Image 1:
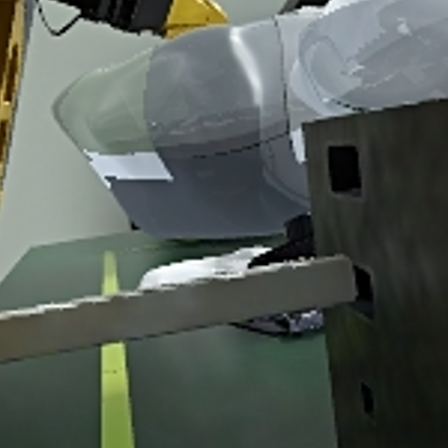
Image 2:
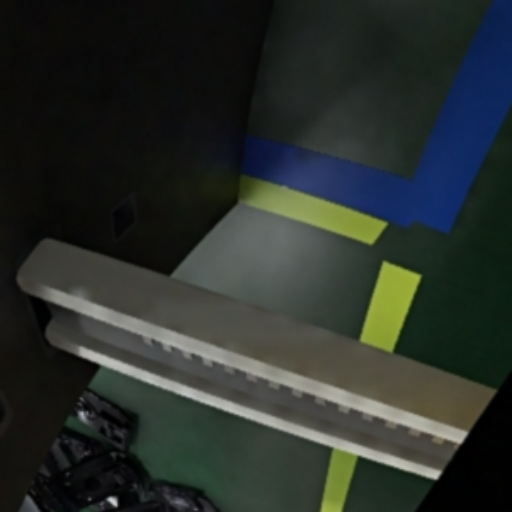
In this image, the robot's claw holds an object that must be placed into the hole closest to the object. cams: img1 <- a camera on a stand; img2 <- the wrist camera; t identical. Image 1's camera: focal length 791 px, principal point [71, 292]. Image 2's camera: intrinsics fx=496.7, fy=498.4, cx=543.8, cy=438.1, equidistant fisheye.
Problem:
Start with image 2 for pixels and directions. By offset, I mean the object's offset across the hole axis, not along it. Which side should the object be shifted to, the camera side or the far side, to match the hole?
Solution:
The far side, 5.0 mm.

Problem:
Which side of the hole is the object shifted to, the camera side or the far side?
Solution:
The camera side, 5.0 mm.

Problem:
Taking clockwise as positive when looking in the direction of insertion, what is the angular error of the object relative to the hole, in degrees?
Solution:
-8°
